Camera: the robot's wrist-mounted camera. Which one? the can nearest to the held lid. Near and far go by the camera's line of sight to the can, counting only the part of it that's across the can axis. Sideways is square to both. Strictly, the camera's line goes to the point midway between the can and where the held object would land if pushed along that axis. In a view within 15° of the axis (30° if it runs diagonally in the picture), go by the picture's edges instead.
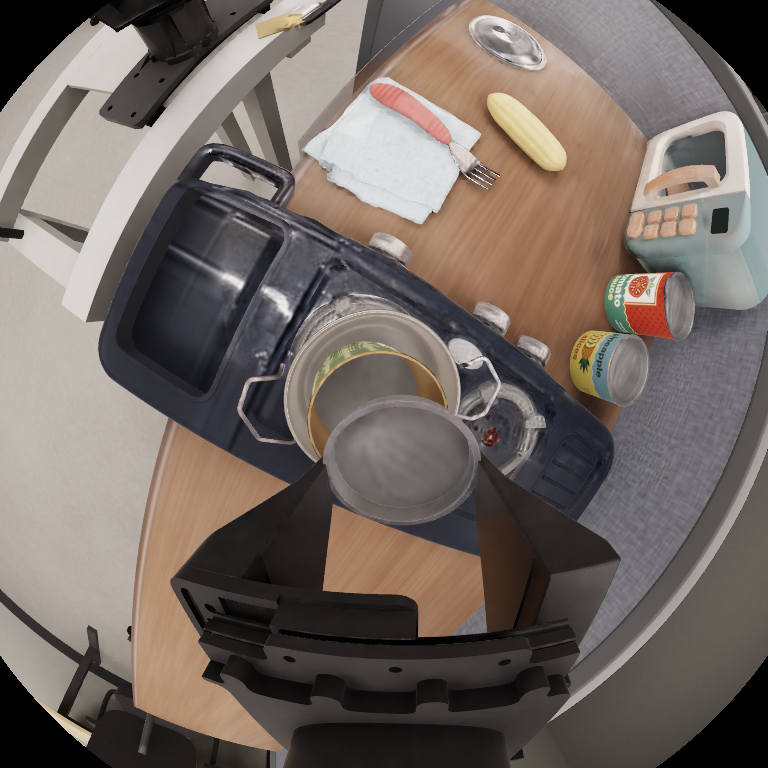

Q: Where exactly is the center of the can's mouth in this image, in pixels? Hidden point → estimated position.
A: (379, 422)
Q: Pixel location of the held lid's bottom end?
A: (401, 456)
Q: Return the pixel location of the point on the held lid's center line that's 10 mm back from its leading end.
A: (401, 471)
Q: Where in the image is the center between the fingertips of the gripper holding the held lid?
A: (405, 464)
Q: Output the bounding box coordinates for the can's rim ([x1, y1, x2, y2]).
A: [310, 353, 445, 482]
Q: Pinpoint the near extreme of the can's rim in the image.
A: (349, 360)
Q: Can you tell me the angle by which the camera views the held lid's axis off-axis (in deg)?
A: 36 deg
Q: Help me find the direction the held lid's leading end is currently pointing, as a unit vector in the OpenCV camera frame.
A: [0.06, -0.39, 0.92]
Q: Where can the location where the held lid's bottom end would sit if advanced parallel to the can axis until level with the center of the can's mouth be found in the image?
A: (397, 447)
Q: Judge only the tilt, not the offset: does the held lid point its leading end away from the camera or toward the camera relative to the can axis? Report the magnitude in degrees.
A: Toward, 5 deg
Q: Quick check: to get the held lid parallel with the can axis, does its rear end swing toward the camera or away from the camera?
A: Toward
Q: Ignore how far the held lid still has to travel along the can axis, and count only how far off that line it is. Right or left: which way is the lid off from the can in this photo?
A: It's off to the right.
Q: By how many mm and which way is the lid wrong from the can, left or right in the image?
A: 2.0 mm right
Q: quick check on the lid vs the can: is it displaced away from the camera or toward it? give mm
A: away from the camera, 14.8 mm
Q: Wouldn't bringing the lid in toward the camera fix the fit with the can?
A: Yes
